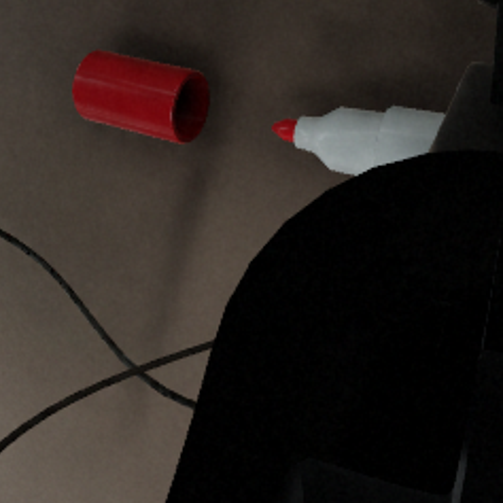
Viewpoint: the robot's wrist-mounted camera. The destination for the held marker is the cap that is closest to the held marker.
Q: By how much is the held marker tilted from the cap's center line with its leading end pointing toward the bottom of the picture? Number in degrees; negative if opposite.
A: 1

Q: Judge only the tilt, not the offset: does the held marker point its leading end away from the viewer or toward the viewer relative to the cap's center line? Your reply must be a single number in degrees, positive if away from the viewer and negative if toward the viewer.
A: 0

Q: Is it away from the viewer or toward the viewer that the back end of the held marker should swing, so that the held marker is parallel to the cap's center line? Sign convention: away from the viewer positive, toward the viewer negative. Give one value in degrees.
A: 0

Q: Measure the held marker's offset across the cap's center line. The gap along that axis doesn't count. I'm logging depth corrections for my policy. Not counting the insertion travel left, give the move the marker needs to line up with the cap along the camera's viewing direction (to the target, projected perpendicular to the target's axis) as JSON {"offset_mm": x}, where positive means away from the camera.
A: {"offset_mm": 4}

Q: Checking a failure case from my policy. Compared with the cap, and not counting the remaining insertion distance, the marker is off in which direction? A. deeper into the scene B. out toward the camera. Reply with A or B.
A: B
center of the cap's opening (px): (191, 107)
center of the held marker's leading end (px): (273, 126)
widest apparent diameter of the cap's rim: 62 px
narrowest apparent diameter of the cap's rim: 31 px
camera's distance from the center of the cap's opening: 15.9 cm

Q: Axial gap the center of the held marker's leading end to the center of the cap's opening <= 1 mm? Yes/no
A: no
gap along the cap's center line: 22 mm
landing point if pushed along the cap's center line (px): (183, 106)
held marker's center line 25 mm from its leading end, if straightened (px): (389, 150)
